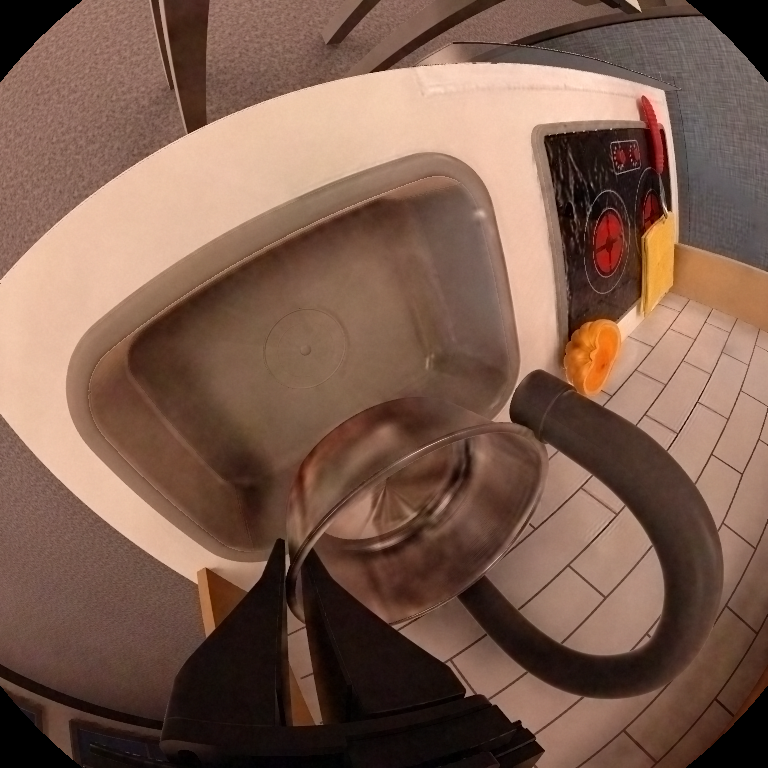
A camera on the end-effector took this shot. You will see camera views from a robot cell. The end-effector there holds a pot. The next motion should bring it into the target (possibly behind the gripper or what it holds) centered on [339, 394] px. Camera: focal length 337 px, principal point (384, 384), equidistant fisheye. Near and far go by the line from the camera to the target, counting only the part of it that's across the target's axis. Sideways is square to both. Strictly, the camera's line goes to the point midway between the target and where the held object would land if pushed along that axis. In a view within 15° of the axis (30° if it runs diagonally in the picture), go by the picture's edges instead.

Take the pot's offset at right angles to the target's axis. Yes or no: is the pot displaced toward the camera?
No
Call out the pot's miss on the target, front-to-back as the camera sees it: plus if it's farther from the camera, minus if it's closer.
+34 mm
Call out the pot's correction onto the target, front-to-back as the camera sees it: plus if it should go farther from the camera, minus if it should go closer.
-34 mm
